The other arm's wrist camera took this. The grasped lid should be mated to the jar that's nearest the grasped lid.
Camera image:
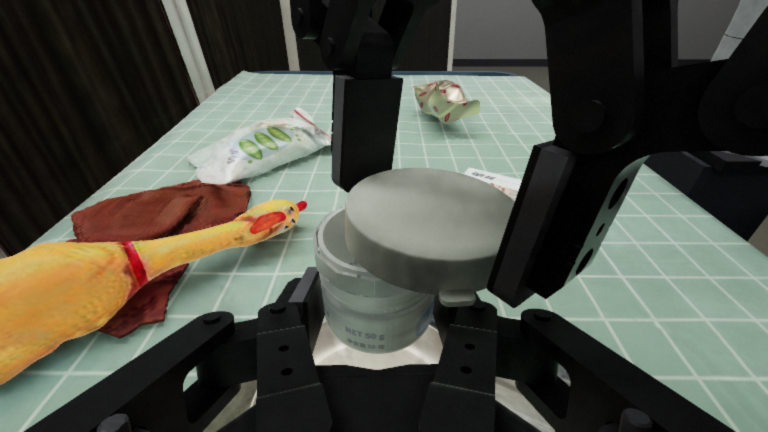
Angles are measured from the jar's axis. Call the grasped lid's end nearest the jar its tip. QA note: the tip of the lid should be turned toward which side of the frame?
Right
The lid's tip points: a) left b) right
a
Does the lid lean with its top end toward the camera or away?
away
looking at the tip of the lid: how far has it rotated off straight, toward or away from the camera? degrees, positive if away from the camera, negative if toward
-3.2°
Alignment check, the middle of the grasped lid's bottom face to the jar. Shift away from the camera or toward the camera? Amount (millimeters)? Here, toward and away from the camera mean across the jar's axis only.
away, 20 mm
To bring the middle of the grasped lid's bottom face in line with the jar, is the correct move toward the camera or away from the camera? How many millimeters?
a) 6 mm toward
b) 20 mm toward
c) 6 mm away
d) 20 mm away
d
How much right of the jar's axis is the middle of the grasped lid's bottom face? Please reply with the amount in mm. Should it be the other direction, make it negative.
+18
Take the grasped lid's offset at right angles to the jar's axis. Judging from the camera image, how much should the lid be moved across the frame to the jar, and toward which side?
18 mm toward the left
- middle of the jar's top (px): (378, 230)
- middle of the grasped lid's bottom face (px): (430, 239)
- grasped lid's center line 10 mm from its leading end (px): (435, 211)
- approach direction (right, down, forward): [0.00, 0.82, 0.58]
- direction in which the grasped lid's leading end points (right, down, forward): [-0.06, 0.85, 0.53]
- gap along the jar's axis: 13 mm
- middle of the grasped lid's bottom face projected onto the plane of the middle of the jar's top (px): (427, 269)
